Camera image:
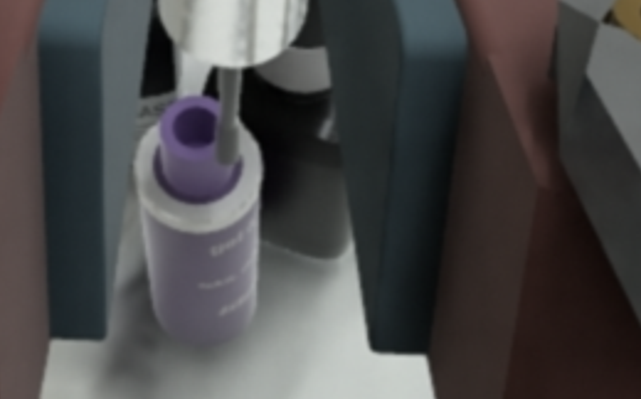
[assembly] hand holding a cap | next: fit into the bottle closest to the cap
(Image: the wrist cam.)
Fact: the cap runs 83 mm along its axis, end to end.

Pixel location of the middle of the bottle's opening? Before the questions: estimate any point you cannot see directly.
(196, 127)

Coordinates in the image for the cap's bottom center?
(227, 153)

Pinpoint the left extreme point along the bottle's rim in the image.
(172, 127)

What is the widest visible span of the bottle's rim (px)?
48 px

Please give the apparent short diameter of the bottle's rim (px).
42 px

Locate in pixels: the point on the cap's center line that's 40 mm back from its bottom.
(231, 31)

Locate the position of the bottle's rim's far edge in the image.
(195, 106)

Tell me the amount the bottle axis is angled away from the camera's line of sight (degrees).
31°

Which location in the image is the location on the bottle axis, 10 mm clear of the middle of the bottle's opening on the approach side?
(194, 91)

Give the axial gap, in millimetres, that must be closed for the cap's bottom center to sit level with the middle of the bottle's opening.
1.7 mm

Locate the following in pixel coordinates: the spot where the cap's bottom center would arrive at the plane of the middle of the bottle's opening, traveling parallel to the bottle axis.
(227, 159)

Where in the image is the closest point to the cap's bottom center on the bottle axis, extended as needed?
(195, 121)

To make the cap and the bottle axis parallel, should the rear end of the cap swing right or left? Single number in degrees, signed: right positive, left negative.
-1

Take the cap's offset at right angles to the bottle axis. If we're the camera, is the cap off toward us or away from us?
toward us

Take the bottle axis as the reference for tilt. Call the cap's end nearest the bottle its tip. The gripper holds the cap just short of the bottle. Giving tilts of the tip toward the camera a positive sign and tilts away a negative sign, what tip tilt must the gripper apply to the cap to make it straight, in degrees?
+9°

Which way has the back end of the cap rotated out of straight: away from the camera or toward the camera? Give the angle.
Toward the camera, 9°

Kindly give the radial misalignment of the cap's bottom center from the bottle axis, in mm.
7.0 mm
